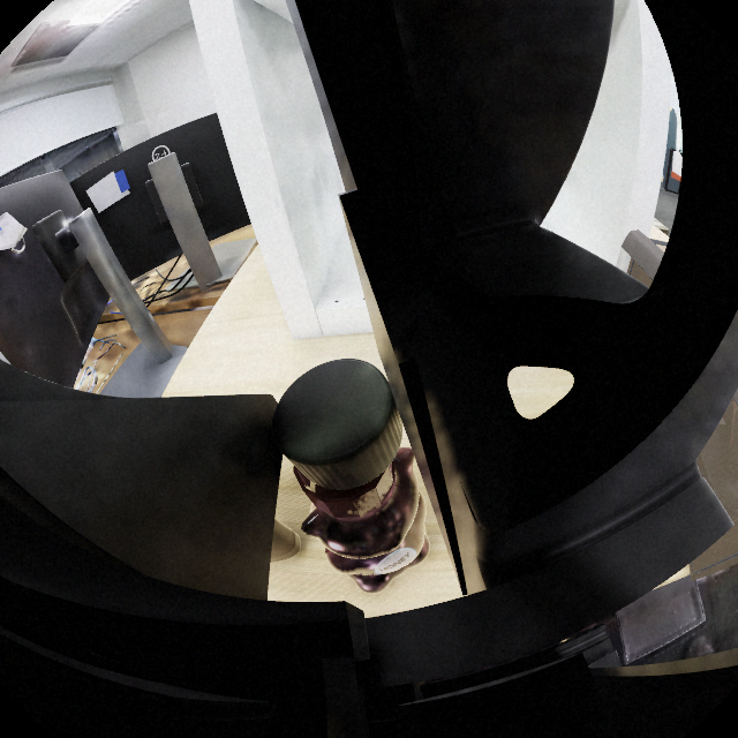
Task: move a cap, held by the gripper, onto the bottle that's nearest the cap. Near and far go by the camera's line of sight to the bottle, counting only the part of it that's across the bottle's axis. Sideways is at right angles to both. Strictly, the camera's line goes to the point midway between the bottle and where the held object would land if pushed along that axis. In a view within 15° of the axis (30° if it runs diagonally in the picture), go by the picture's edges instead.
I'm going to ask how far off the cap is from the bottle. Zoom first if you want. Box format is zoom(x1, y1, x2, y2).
zoom(210, 310, 440, 540)
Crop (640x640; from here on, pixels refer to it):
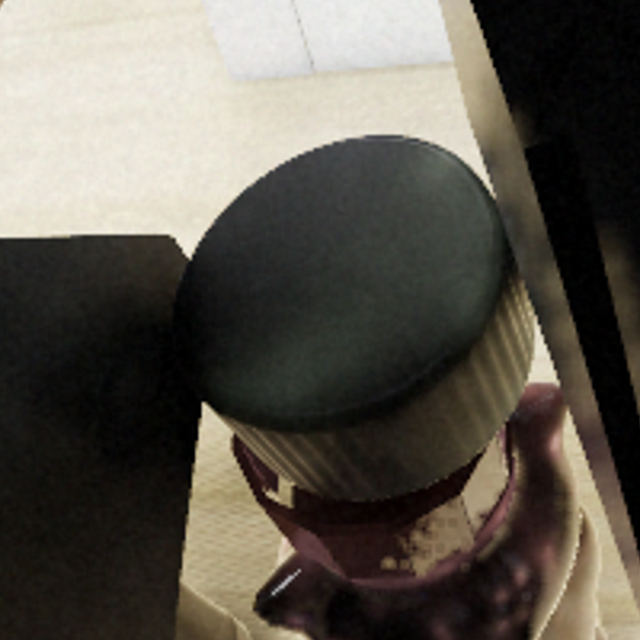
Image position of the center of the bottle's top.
[360, 410]
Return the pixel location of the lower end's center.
[380, 350]
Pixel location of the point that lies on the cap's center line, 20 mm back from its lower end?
[322, 263]
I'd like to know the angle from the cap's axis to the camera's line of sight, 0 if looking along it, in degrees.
32°
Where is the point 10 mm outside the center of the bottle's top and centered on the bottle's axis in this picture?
[341, 367]
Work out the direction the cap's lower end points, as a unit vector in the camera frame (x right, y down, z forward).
[0.25, 0.60, 0.76]
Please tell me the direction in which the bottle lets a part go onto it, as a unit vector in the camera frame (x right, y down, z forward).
[0.15, 0.69, 0.71]
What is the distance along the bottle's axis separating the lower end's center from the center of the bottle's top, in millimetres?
5.4 mm
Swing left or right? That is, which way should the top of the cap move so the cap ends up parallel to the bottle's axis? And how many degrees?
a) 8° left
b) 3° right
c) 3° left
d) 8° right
d
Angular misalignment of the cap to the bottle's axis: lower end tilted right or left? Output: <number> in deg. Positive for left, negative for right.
-8
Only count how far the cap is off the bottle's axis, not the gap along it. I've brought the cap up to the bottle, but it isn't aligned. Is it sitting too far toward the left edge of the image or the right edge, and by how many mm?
The right edge, 5.1 mm
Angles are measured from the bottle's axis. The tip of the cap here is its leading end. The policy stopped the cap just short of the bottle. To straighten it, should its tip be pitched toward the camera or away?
Its tip should be pitched toward the camera.
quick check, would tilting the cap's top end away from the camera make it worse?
no
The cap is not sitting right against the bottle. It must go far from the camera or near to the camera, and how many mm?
Near to the camera, by 3.5 mm.
